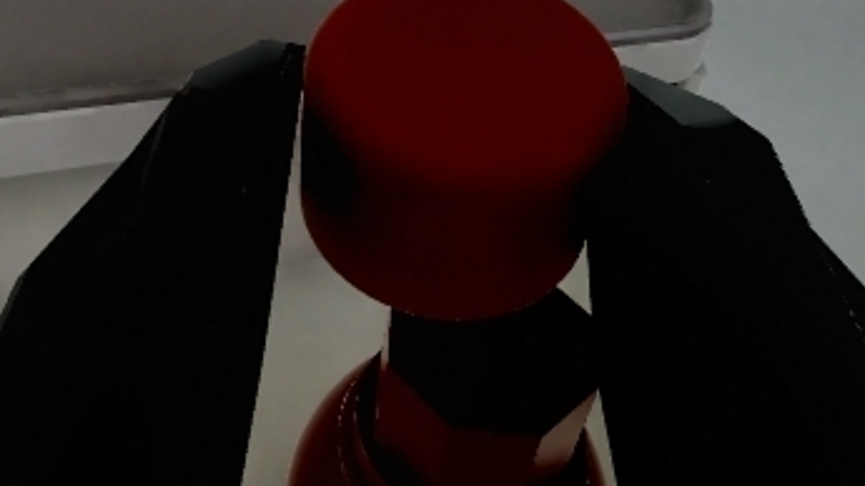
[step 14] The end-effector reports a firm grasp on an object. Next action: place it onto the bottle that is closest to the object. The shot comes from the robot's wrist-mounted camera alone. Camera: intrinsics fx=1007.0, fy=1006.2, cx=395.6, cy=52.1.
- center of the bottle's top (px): (493, 336)
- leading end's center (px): (444, 195)
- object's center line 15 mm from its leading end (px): (462, 97)
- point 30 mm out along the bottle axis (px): (548, 142)
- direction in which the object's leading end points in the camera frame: [-0.08, 0.72, 0.69]
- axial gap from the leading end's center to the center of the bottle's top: 16.8 mm
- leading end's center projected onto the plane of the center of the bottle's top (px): (423, 296)

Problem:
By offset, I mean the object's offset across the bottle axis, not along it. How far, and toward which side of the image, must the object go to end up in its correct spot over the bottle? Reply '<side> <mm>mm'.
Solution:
right 8.8mm

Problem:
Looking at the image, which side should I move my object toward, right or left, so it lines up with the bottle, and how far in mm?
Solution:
Right, 8.8 mm

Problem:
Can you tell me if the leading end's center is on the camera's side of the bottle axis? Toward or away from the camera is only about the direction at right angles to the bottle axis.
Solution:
no

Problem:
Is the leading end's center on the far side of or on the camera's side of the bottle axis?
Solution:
far side

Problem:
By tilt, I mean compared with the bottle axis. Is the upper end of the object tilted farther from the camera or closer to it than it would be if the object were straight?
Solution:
closer

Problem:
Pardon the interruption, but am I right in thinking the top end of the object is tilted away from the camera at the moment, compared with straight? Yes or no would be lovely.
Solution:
No
